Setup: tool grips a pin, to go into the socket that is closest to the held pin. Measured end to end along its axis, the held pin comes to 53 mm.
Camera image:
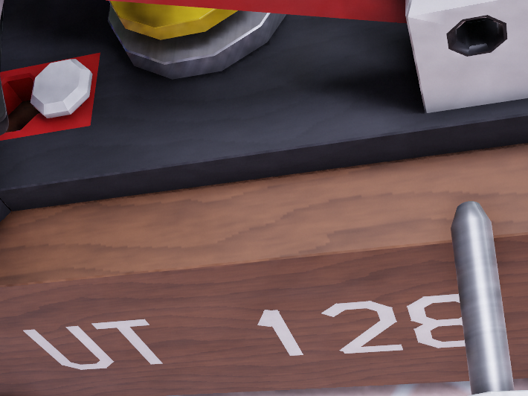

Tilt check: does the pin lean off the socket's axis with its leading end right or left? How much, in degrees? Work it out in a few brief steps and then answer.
Leading end at [468, 204]
20 mm back along its center line: [487, 353]
If it were straight, that would be at [473, 345]
The difference has a component of 13.9 px right
At about 8.64 px/mm, that's 13.9 / 8.64 = 1.6 mm
Its tail end leans asin(1.6 / 20) = 5° that way, so its leading end points left
So: left, 5 deg
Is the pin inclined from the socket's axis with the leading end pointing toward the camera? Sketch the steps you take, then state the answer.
Leading end at [468, 204]
20 mm back along its center line: [487, 353]
If it were straight, that would be at [473, 345]
The difference has a component of 10.9 px away from the camera
At about 3.23 px/mm, that's 10.9 / 3.23 = 3.4 mm
Its tail end leans asin(3.4 / 20) = 10° that way, so its leading end points toward the camera
So: yes
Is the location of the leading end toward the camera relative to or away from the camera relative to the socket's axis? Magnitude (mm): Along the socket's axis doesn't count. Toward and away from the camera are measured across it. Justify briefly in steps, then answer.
Leading end at [468, 204], socket at [476, 36]
Gap along the axis ≈ 29.2 mm
Pushed straight in, it lands at [461, 25]
Its miss has a component of 12.8 px toward the camera
Scale that way ≈ 4.79 px/mm
Offset = 12.8 / 4.79 = 2.7 mm
So: toward, 2.7 mm
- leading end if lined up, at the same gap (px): [484, 213]
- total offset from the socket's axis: 3.3 mm
